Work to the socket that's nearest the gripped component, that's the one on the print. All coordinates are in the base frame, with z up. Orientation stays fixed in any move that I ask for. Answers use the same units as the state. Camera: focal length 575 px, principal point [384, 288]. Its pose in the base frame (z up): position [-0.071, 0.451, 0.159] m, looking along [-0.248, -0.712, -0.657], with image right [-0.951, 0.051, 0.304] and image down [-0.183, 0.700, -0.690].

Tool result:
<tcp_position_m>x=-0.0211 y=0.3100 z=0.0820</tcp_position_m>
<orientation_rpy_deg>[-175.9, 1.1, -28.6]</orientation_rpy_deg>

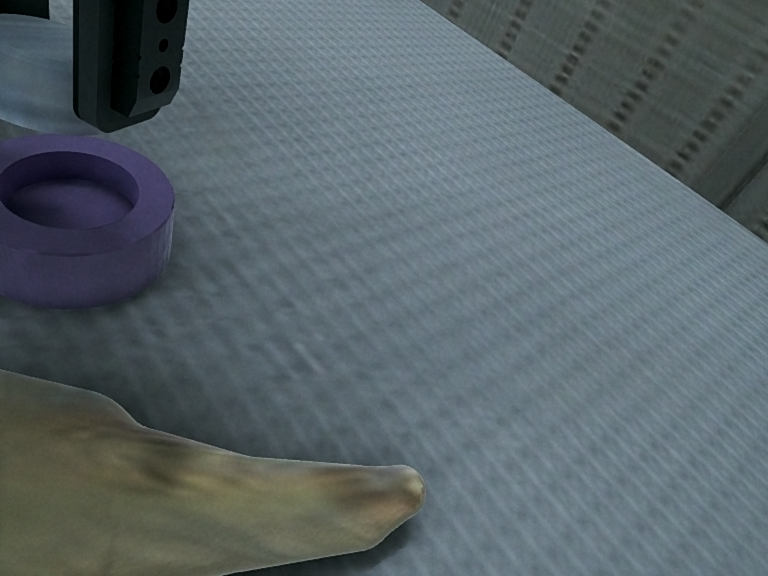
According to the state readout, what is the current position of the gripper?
x=-0.0211 y=0.3100 z=0.0820

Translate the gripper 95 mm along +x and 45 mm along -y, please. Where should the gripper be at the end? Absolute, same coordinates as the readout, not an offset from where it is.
x=0.0739 y=0.2650 z=0.0820
